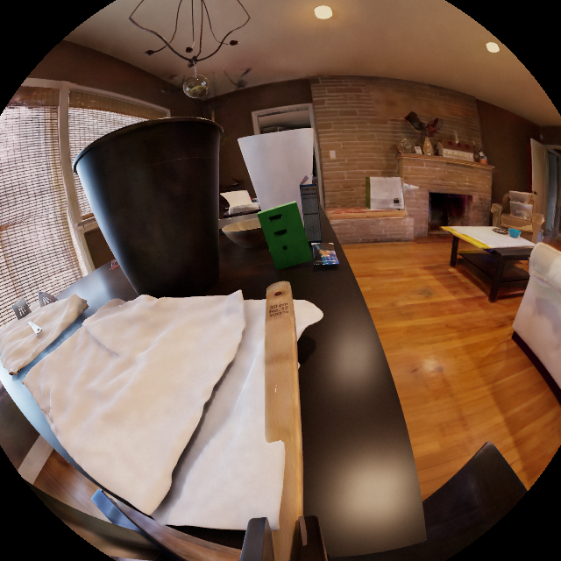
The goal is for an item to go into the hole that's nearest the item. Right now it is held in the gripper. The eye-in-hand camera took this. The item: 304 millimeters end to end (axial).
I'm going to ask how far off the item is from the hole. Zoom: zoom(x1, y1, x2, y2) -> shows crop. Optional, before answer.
zoom(200, 180, 360, 340)
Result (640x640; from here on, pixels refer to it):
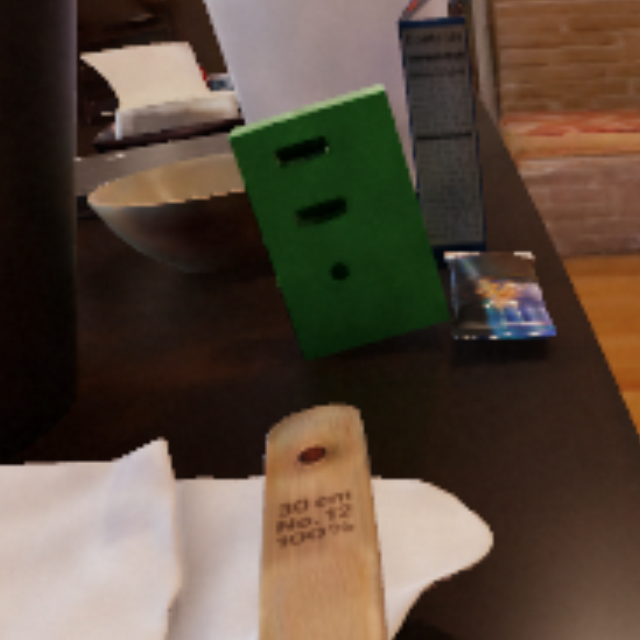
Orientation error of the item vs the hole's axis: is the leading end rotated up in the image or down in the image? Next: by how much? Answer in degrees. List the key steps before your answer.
Leading end at (314, 420)
50 mm back along its center line: (319, 555)
If it were straight, that would be at (314, 541)
The difference has a component of 14.8 px down in the image
At about 4.46 px/mm, that's 14.8 / 4.46 = 3.3 mm
Its tail end leans asin(3.3 / 50) = 4° that way, so its leading end points up in the image
Answer: up, 4°
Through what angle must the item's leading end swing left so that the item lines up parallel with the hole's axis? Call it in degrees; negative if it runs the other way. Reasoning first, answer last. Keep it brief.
Leading end at (314, 420)
50 mm back along its center line: (319, 555)
If it were straight, that would be at (314, 541)
The difference has a component of 5.1 px right
At about 5.43 px/mm, that's 5.1 / 5.43 = 0.9 mm
Its tail end leans asin(0.9 / 50) = 1° that way, so its leading end points left
Answer: -1
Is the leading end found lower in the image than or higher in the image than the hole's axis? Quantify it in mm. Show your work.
Leading end at (314, 420), hole at (320, 213)
Gap along the axis ≈ 199.7 mm
Pushed straight in, it lands at (314, 220)
Its miss has a component of 7.0 px down in the image
Scale that way ≈ 2.2 px/mm
Offset = 7.0 / 2.2 = 3.2 mm
Answer: lower, 3.2 mm
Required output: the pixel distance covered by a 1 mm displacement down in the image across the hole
2.2
